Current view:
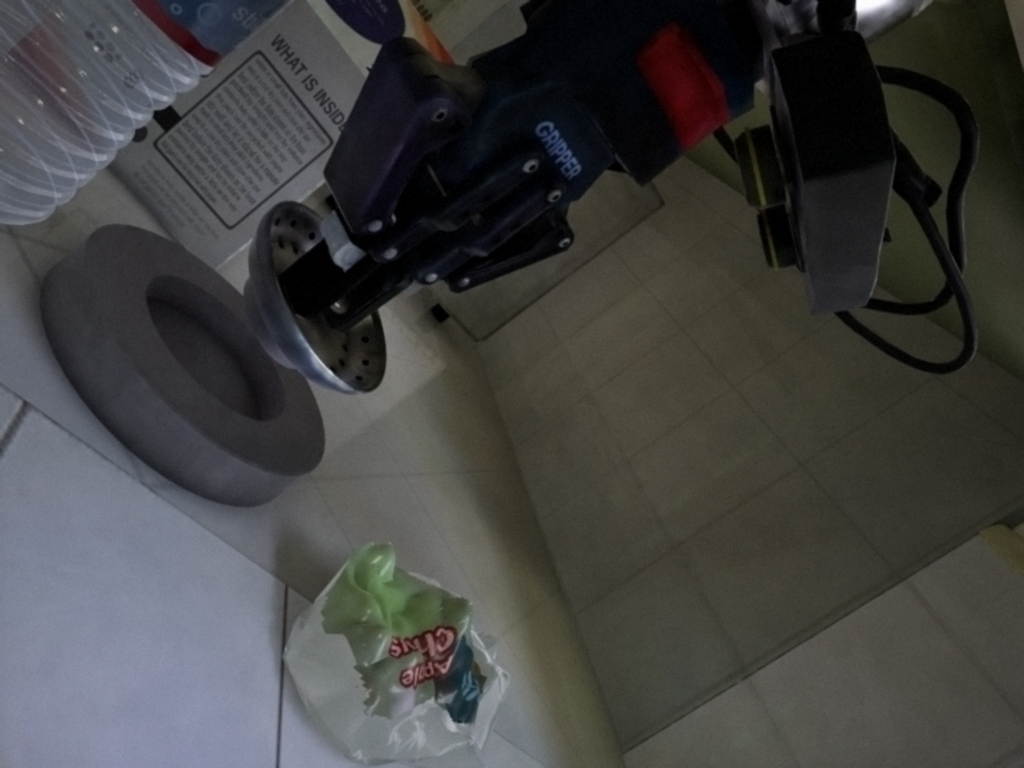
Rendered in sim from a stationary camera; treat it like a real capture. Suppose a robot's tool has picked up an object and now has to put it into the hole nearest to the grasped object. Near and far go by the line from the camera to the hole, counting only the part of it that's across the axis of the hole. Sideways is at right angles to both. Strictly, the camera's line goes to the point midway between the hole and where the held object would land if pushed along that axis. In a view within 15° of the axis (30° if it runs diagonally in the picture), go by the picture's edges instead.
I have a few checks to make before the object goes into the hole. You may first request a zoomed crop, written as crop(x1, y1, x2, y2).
crop(80, 130, 440, 490)
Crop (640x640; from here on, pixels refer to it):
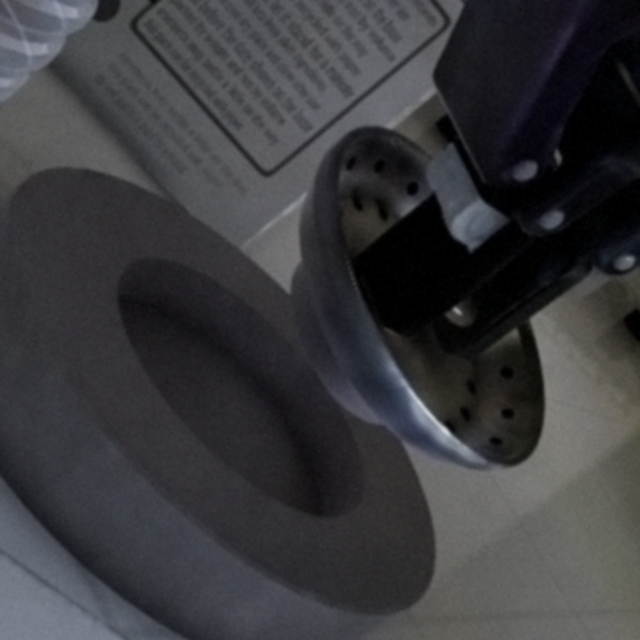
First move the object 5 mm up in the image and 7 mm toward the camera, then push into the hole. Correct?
Not yet. That move goes the wrong way. Tilt the object's rear end 13° up in the image and 9° away from the camera, pivoting on its leading end. Shift the object 5 mm up in the image and 7 mm away from the camera. Then slide it straight in.
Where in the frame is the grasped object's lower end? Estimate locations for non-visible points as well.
(348, 340)
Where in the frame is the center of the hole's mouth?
(250, 387)
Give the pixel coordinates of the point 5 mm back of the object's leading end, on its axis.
(367, 332)
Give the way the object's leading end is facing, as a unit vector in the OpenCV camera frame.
[-0.91, 0.35, 0.24]
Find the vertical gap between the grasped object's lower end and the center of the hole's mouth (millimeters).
28
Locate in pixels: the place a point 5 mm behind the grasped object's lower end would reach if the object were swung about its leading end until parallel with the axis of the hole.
(366, 327)
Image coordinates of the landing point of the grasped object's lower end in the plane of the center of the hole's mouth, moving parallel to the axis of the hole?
(256, 413)
